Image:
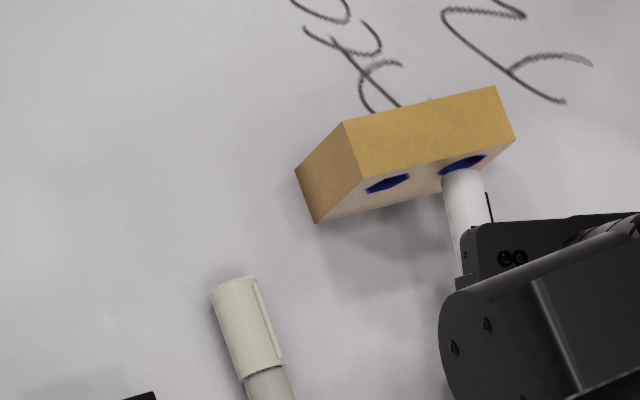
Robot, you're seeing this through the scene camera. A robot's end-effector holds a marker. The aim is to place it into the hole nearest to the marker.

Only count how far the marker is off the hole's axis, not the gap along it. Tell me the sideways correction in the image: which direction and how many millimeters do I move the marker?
Right, 2.2 mm

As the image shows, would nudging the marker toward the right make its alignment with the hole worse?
No

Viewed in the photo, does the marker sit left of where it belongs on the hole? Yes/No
Yes

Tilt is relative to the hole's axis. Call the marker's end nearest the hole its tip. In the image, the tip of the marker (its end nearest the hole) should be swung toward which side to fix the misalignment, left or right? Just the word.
left

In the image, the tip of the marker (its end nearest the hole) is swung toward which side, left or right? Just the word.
right

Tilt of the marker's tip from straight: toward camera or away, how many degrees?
Away, 6°

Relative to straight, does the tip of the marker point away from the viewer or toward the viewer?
away
